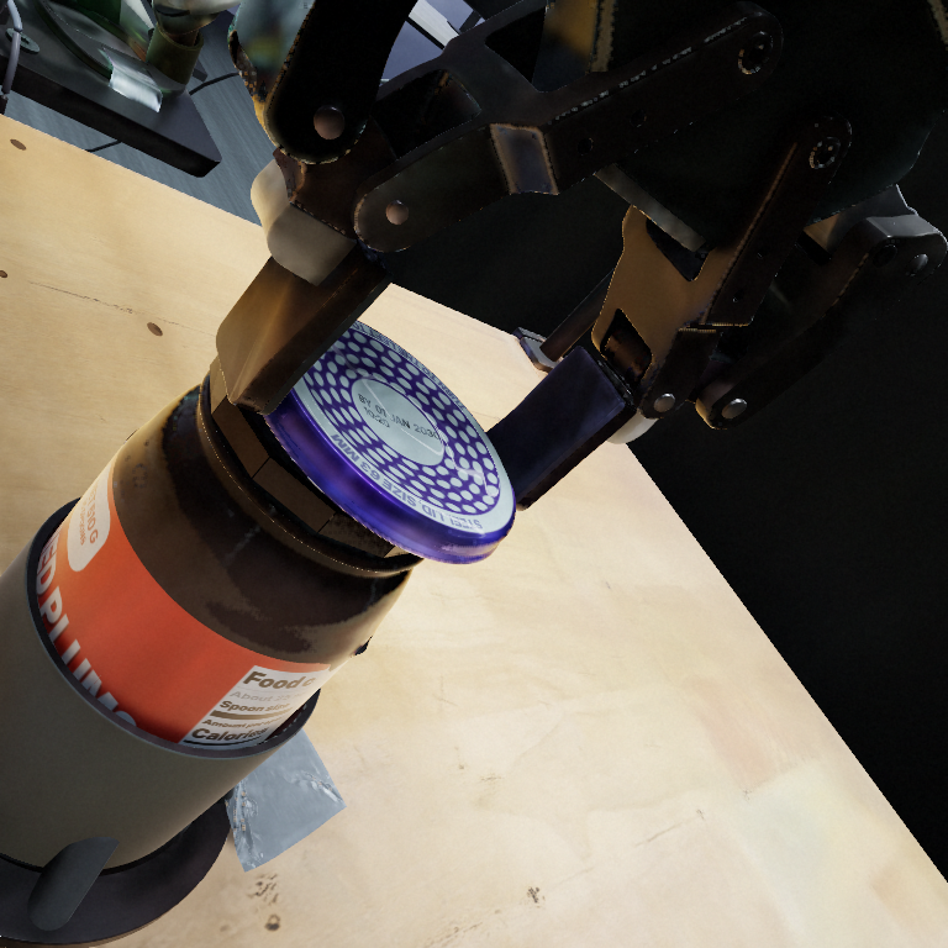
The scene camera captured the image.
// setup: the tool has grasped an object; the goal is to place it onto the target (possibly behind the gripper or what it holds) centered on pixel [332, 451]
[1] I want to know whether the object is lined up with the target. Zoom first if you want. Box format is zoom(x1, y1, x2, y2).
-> zoom(80, 190, 580, 690)
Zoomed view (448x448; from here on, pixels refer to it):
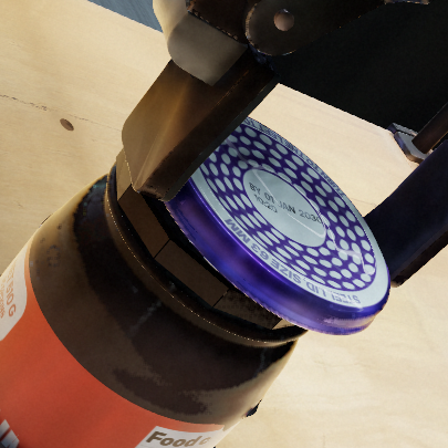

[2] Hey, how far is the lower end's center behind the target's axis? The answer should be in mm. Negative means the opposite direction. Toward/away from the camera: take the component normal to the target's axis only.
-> -0.9

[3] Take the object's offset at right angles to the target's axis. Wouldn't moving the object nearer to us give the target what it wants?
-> No

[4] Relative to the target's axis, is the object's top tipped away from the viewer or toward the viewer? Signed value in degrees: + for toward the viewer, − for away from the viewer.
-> -1

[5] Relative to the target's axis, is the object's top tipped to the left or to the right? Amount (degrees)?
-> Right, 1 degree
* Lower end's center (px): (270, 222)
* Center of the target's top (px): (225, 234)
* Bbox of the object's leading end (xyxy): [147, 120, 375, 337]
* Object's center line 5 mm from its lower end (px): (283, 208)
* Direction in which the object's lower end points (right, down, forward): [-0.66, 0.64, 0.38]
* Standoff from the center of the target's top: 10.9 mm
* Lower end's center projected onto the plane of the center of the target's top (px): (243, 252)
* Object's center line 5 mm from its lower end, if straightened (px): (283, 208)
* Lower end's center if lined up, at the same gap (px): (252, 204)
